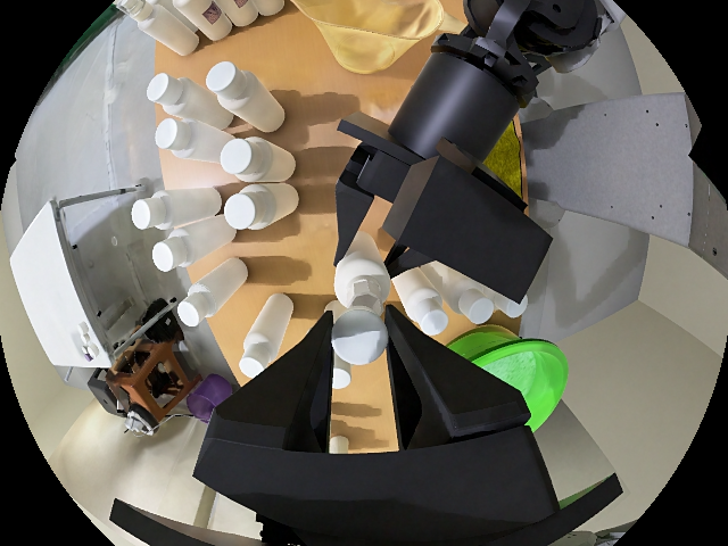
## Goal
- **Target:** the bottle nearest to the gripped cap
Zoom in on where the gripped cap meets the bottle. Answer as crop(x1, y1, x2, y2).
crop(310, 240, 440, 370)
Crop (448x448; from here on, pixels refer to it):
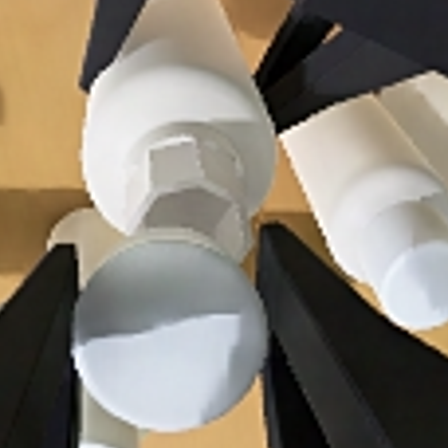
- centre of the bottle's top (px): (191, 236)
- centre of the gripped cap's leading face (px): (167, 310)
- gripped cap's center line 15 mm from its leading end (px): (168, 327)
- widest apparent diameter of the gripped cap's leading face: 169 px
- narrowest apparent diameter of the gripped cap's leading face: 164 px
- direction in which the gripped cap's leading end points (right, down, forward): [-0.03, 0.07, 1.00]
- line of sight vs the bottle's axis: 28.1°
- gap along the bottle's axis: 8.2 mm
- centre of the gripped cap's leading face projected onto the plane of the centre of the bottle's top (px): (165, 282)
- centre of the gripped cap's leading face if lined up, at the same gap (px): (195, 262)

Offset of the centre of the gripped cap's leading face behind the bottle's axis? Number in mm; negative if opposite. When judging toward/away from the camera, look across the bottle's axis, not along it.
7.6

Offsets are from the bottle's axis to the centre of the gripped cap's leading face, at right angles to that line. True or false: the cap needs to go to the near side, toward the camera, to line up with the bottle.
True

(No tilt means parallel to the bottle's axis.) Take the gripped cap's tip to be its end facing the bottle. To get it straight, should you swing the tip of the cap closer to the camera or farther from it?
closer
